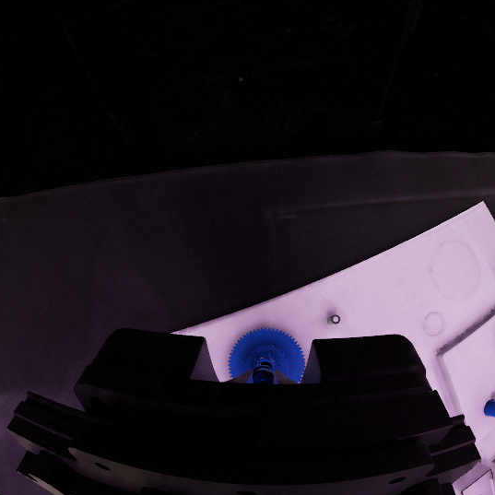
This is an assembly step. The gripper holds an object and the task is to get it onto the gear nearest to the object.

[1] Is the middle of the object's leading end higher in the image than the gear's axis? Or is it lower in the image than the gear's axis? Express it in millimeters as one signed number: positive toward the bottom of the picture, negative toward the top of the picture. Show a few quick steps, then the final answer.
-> Leading end at (263, 376), gear at (264, 368)
Gap along the axis ≈ 32.2 mm
Pushed straight on, it lands at (264, 371)
Its miss has a component of 2.8 px toward the bottom of the picture
Scale that way ≈ 1.38 px/mm
Offset = 2.8 / 1.38 = 2.0 mm
Answer: 2.0

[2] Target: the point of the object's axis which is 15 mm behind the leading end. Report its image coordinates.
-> (262, 381)

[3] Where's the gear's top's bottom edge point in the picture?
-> (264, 379)

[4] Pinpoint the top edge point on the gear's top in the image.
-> (264, 357)

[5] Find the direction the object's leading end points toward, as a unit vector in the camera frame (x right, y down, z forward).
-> [0.03, 0.34, 0.94]

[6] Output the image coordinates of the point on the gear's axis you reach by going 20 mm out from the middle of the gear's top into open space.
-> (264, 371)

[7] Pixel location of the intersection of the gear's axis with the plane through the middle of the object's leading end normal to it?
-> (263, 373)

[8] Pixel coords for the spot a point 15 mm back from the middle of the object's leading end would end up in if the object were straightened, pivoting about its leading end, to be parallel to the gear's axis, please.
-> (262, 379)

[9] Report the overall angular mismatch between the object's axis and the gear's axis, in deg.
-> 4°
